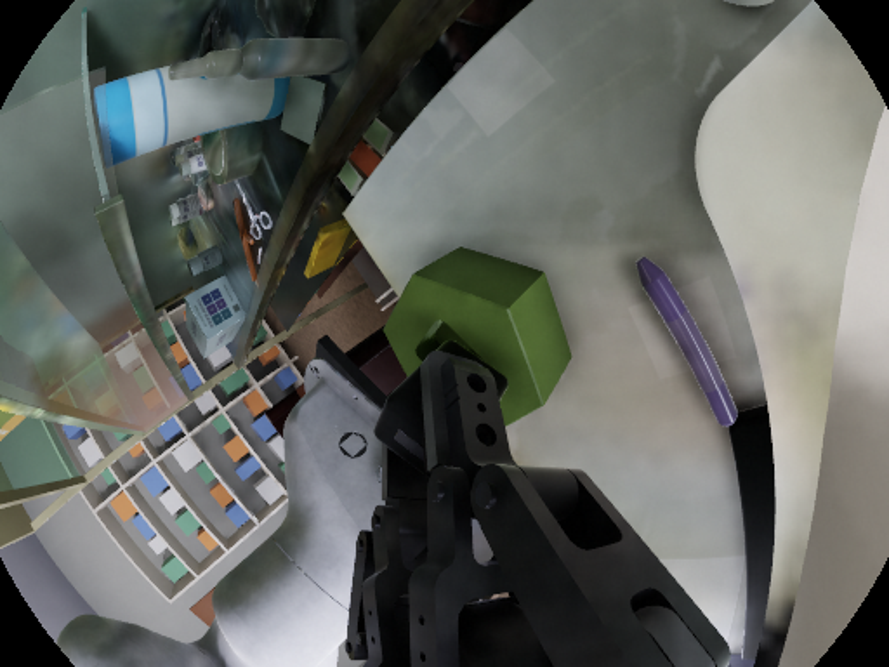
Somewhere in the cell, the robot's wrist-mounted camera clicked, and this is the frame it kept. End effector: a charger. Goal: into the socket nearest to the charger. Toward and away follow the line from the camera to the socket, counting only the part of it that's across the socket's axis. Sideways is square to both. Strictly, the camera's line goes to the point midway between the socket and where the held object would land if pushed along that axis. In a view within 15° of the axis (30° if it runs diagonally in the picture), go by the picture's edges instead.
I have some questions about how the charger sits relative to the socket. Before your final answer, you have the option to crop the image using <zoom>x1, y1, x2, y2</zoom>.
<zoom>370, 230, 660, 520</zoom>
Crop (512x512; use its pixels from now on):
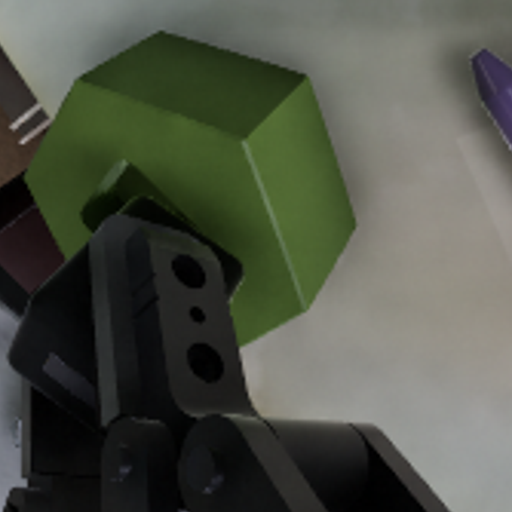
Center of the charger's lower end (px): (174, 258)
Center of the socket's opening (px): (148, 238)
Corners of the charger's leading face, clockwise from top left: (144, 187), (251, 262), (202, 323), (107, 255)
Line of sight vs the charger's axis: 41°
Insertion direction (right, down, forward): [0.58, -0.49, 0.65]
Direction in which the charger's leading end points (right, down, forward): [0.46, -0.42, 0.78]
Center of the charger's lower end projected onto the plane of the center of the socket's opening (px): (188, 244)

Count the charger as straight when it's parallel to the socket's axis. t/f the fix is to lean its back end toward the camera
false

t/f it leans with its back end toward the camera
true

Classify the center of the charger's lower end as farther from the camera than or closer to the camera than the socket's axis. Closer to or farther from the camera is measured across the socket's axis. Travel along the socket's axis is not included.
Closer

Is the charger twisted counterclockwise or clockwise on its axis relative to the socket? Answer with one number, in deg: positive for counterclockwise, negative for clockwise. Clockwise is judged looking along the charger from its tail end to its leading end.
10

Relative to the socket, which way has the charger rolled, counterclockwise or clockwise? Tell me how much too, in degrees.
Counterclockwise, 10°

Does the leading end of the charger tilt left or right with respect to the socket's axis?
Left

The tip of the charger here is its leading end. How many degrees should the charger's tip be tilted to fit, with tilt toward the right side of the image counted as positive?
3°
